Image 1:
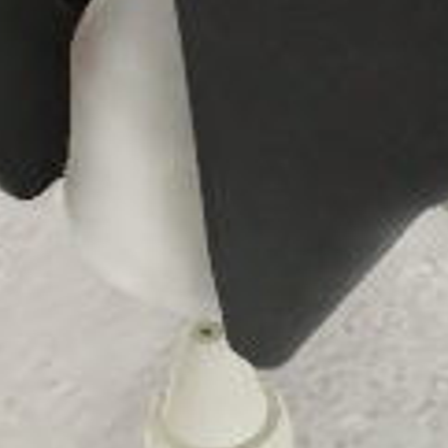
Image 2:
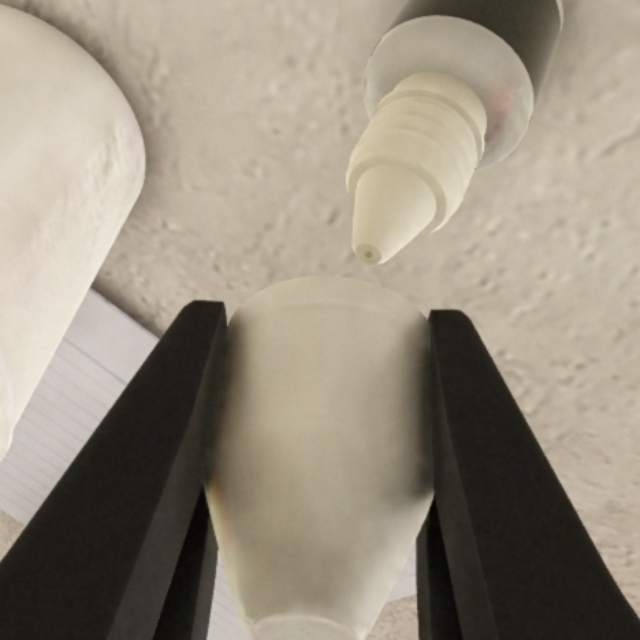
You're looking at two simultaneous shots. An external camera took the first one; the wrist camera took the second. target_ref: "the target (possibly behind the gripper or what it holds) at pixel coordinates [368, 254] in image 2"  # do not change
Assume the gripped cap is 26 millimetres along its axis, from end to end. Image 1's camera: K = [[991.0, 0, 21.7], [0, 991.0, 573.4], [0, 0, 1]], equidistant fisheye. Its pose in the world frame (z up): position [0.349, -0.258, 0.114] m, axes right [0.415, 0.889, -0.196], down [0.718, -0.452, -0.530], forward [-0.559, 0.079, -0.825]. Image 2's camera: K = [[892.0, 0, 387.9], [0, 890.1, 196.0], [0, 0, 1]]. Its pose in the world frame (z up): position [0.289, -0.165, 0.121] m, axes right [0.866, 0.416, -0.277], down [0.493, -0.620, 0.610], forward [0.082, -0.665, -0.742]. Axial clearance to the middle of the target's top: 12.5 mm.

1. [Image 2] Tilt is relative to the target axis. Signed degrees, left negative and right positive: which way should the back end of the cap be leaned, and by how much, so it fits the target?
-14.6°

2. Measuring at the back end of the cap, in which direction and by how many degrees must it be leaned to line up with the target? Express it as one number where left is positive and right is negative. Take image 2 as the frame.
+14.6°
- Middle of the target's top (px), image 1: (207, 331)
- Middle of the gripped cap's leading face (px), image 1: (199, 211)
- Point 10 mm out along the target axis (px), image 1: (199, 235)
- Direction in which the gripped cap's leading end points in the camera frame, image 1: [0.03, 0.36, 0.93]
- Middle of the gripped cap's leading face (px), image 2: (332, 345)
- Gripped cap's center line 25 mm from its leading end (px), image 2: (306, 623)
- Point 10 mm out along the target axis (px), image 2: (337, 324)
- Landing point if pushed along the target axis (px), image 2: (371, 255)
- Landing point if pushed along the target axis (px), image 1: (209, 334)

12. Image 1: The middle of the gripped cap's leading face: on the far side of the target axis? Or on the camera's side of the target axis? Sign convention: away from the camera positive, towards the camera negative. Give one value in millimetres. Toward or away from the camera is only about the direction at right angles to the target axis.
-0.3
